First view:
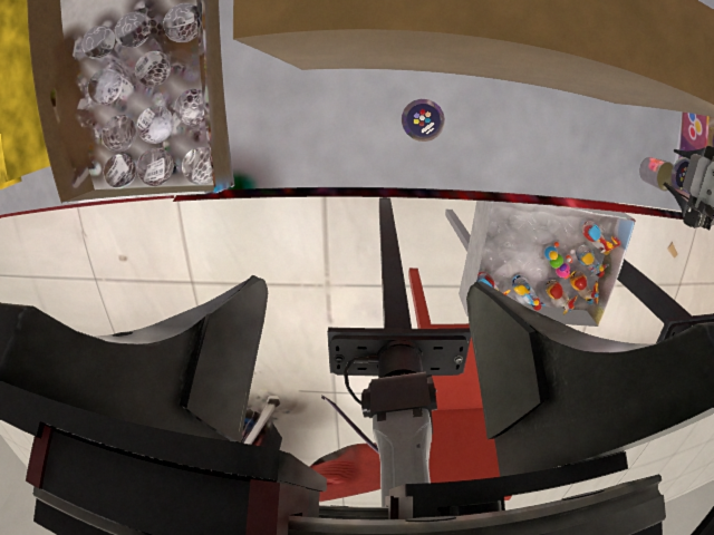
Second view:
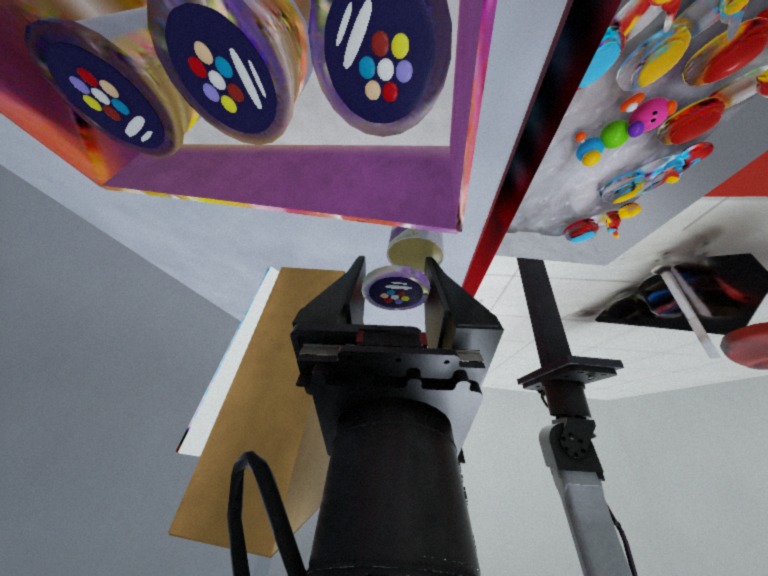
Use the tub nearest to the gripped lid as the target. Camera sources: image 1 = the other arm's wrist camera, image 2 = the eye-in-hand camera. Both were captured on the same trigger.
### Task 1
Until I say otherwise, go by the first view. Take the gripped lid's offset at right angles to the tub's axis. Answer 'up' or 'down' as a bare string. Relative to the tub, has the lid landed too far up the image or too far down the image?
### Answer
up
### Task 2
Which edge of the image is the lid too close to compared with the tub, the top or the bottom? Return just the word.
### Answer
top
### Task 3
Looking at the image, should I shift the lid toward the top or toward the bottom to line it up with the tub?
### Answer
Shift it toward the bottom of the image.
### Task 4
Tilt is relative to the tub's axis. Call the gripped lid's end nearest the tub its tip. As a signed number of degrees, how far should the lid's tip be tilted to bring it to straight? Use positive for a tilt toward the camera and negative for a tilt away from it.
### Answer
-4°
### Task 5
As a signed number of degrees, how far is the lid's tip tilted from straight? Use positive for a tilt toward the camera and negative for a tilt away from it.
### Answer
+4°
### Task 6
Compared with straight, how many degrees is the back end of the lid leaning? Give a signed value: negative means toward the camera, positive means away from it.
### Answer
+4°
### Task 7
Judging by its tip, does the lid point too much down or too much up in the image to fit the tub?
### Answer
up
